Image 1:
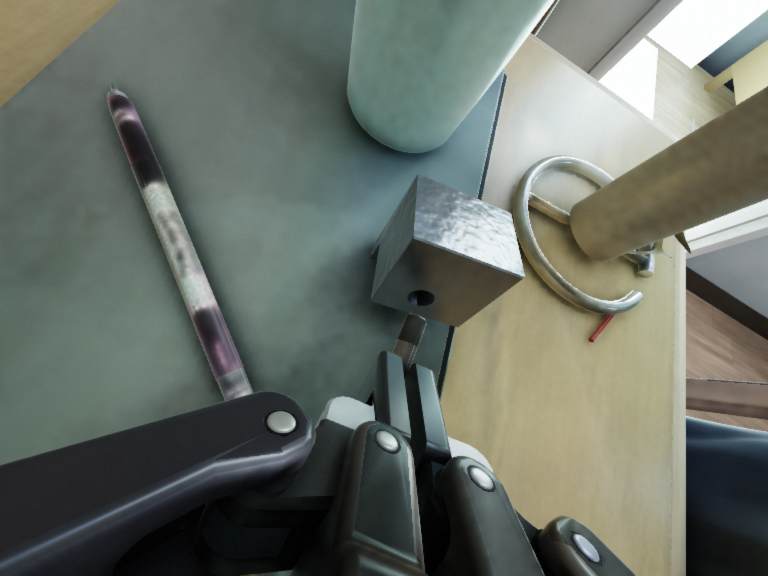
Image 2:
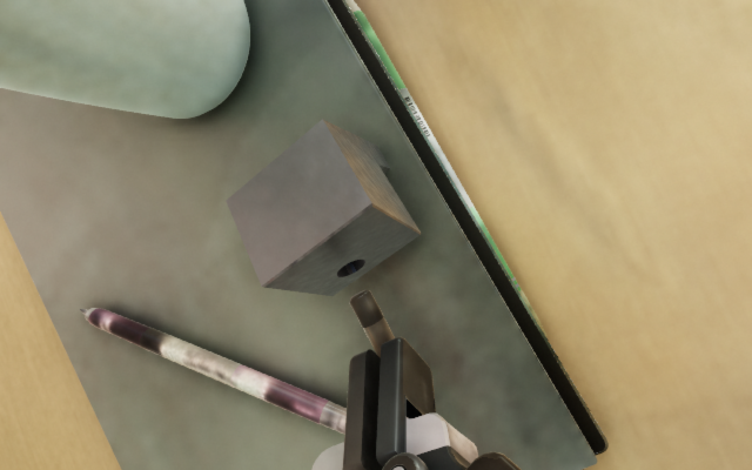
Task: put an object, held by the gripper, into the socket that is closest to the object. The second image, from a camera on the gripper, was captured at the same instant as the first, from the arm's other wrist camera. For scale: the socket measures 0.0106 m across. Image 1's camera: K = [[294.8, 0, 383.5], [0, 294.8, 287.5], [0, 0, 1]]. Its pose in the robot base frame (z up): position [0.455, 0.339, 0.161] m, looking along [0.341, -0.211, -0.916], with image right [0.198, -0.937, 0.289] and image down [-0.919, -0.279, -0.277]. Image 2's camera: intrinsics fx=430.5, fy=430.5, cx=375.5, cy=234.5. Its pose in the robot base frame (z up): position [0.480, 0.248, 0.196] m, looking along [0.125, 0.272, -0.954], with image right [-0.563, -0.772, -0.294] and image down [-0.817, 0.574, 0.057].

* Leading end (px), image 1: (417, 316)
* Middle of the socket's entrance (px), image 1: (421, 298)
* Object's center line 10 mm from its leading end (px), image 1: (407, 342)
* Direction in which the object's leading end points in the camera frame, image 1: [0.38, -0.89, 0.26]
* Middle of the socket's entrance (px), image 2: (351, 268)
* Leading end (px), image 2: (358, 294)
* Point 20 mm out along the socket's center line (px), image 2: (378, 320)
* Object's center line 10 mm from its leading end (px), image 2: (372, 320)
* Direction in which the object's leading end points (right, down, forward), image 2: [-0.46, -0.89, -0.04]
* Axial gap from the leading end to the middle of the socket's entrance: 9 mm
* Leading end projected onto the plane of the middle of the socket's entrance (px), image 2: (346, 270)
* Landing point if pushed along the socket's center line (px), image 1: (418, 295)
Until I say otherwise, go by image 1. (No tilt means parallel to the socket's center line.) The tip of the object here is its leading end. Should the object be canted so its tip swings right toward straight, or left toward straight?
Left
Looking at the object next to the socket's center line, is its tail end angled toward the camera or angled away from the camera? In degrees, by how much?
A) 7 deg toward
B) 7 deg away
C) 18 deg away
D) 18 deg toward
C
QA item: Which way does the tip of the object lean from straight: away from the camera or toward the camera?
The tip leans 18° toward the camera.
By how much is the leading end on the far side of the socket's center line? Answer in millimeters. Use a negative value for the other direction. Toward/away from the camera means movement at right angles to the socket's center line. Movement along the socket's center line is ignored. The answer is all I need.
-2
